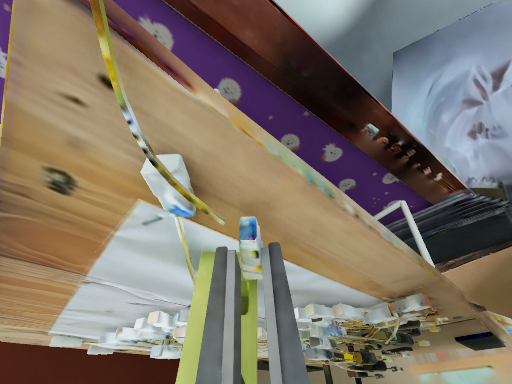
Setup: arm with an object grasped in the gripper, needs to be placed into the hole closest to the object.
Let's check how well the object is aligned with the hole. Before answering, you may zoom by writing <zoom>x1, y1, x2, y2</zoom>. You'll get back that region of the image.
<zoom>200, 200, 370, 370</zoom>
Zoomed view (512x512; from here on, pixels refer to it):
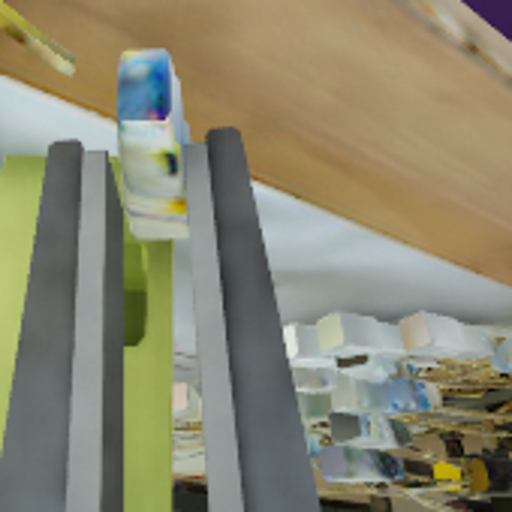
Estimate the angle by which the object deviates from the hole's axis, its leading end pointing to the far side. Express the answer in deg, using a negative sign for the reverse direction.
0
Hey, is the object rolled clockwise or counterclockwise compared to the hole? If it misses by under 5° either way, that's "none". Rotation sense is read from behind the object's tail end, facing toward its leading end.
none
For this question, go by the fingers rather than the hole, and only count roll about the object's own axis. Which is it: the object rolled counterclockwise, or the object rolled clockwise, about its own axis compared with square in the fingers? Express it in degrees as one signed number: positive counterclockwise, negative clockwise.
-3
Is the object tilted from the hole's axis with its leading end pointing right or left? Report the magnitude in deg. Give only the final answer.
Right, 3°
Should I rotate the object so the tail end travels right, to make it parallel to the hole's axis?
Yes
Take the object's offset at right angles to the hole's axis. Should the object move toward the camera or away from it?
toward
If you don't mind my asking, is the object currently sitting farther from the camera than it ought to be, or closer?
farther
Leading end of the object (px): (163, 201)
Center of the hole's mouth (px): (105, 291)
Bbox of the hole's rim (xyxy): [57, 242, 148, 346]
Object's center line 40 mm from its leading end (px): (135, 32)
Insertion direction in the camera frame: [0.01, 0.69, 0.72]
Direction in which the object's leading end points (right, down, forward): [0.07, 0.68, 0.73]
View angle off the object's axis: 25°
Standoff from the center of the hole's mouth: 1.95 cm
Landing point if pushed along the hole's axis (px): (164, 254)
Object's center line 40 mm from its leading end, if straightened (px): (157, 28)
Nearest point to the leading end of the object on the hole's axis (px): (95, 242)
